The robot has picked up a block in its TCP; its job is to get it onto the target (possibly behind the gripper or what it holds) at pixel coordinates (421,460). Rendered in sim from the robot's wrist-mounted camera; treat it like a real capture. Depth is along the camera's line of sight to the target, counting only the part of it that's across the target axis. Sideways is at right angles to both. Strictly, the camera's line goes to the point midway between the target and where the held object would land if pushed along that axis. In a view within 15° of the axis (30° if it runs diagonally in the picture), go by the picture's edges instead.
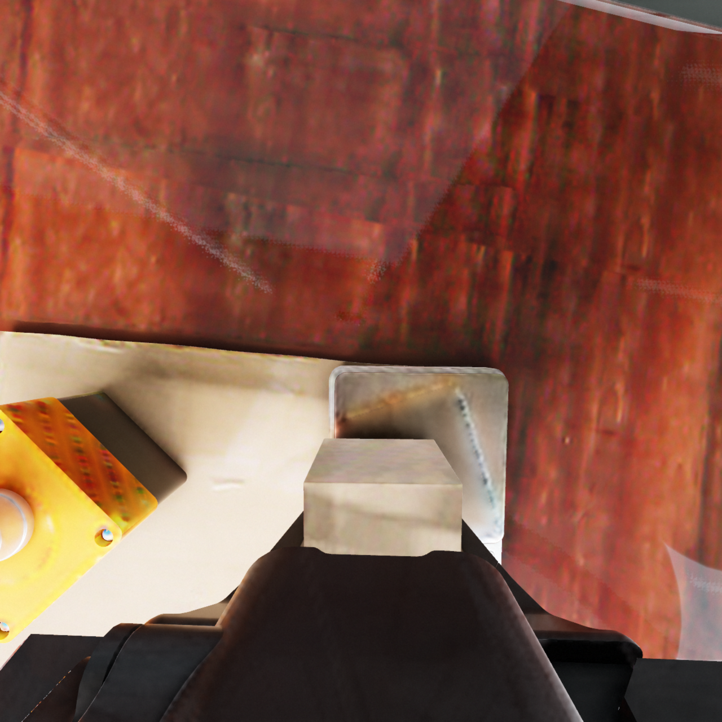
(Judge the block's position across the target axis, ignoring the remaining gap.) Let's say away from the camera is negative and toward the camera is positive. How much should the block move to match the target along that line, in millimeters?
+2.4 mm
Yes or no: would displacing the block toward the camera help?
Yes
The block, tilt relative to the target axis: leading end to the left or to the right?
Right
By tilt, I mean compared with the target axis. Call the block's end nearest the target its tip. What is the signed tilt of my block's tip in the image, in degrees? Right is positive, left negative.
4.4°
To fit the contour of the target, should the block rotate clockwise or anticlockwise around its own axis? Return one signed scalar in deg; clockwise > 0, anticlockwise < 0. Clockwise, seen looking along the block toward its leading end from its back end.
0.6
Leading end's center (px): (378, 492)
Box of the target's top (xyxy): [332, 371, 510, 547]
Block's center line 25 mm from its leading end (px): (379, 515)
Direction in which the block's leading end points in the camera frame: [0.03, -0.06, 1.00]
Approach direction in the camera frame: [-0.05, -0.04, 1.00]
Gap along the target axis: 10.5 mm
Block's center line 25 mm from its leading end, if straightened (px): (383, 514)
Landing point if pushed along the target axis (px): (376, 485)
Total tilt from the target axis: 4.4°
